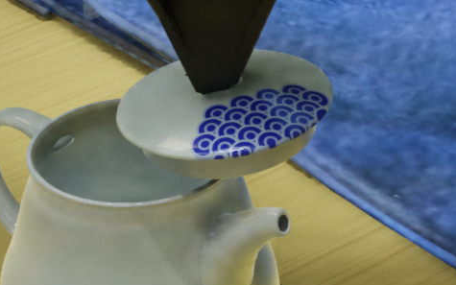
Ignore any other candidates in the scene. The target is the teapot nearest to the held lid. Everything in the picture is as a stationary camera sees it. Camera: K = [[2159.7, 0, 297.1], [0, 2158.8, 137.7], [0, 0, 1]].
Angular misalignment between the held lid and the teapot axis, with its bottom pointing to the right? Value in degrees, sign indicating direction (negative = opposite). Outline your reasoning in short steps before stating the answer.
Bottom at (229,135)
10 mm back along its center line: (224,105)
If it were straight, that would be at (228,105)
The difference has a component of 3.5 px to the left
At about 3.44 px/mm, that's 3.5 / 3.44 = 1.0 mm
Its tail end leans asin(1.0 / 10) = 6° that way, so its bottom points to the right
So: +6
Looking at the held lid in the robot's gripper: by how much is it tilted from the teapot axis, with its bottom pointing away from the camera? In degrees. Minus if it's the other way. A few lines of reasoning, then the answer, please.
Bottom at (229,135)
10 mm back along its center line: (224,105)
If it were straight, that would be at (228,105)
The difference has a component of 0.3 px further from the camera
At about 1.7 px/mm, that's 0.3 / 1.7 = 0.2 mm
Its tail end leans asin(0.2 / 10) = 1° that way, so its bottom points nearer to the camera
So: -1
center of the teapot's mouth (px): (132,148)
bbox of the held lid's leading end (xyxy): [142, 92, 316, 181]
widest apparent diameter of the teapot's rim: 199 px
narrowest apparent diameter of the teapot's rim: 101 px
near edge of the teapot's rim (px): (132,201)
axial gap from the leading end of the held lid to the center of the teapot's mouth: 3.7 mm
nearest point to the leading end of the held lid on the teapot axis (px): (131,138)
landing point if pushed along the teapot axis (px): (229,146)
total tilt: 6°
